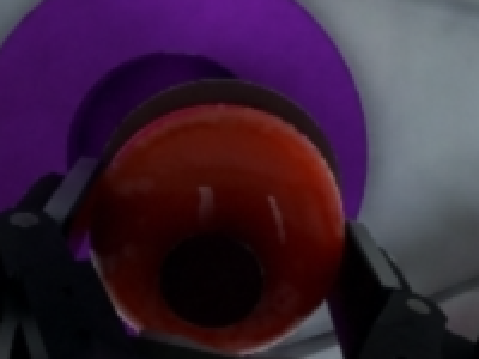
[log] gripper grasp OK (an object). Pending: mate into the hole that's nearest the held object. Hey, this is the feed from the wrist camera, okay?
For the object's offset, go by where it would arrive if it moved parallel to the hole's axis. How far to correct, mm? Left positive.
18.8 mm
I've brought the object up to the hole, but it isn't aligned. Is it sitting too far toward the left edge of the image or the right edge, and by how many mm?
The right edge, 18.8 mm
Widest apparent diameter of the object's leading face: 242 px
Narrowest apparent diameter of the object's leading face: 224 px
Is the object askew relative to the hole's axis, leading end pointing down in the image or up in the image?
Up
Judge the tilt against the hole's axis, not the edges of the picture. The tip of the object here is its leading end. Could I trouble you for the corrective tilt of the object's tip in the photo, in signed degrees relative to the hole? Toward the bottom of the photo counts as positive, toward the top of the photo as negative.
+16°
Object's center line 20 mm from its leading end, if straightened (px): (218,211)
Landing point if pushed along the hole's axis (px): (222,174)
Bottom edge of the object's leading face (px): (221,303)
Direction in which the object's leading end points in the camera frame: [-0.03, -0.23, 0.97]
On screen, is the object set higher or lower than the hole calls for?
lower
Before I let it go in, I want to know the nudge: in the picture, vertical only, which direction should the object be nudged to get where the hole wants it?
Up
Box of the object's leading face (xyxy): [98, 78, 339, 302]
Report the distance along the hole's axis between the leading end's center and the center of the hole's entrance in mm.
Can't tell exactly from nearly end-on: roughly 25 to 47 mm. A look from the side would settle it.
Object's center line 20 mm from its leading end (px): (217,232)
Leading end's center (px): (220,195)
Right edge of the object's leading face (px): (342,195)
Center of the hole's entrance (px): (170,153)
